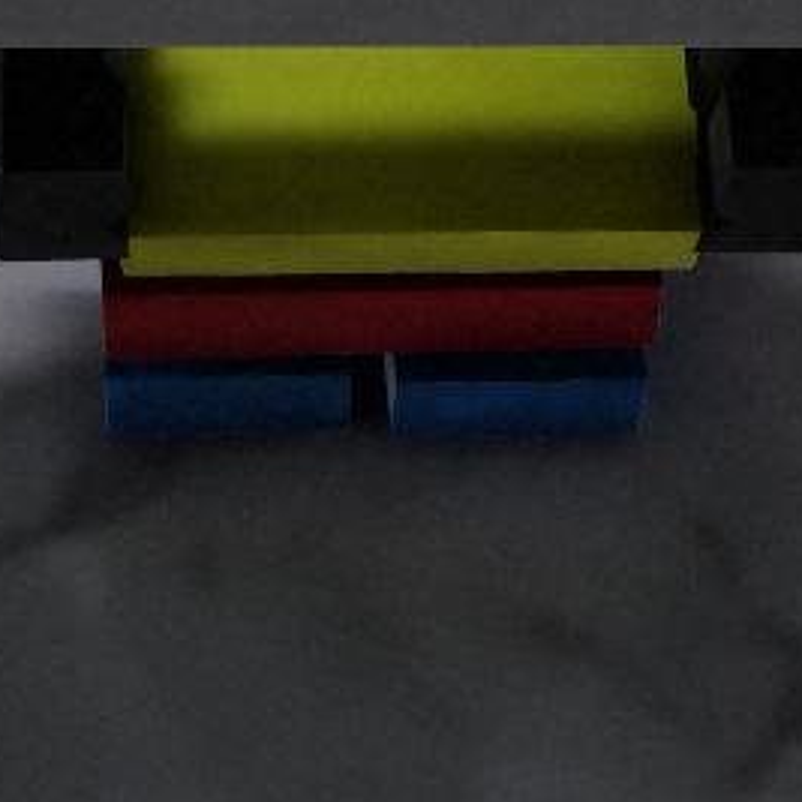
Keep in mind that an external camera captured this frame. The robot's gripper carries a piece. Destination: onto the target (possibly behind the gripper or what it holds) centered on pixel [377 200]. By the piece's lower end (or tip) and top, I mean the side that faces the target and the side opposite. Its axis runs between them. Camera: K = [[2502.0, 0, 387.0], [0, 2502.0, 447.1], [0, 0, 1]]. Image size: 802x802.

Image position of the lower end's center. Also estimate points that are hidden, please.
(404, 159)
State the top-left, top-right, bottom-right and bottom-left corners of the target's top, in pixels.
(95, 118), (633, 111), (671, 287), (97, 298)
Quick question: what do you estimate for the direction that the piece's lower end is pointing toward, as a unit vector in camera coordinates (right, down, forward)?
[-0.07, 0.36, 0.93]
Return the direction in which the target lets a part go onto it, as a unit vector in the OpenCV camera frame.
[-0.06, 0.65, 0.76]
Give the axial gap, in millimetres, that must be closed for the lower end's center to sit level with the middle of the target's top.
5 mm
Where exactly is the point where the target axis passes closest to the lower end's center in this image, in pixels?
(381, 154)
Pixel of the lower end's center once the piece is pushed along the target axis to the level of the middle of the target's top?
(399, 206)
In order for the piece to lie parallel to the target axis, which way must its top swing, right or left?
Left
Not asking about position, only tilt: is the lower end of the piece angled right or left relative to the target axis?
Left
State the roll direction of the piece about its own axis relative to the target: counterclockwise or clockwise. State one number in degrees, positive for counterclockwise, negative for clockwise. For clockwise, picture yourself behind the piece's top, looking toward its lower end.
-1
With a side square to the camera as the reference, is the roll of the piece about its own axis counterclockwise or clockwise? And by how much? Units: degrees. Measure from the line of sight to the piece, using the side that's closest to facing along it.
11 deg counterclockwise
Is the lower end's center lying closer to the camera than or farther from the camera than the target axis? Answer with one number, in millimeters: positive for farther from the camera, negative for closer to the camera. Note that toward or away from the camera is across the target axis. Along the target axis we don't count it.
0
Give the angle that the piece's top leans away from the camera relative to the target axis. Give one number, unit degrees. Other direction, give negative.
-19
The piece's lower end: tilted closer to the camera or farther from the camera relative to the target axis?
Farther
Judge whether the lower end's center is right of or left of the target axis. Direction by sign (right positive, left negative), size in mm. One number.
+2
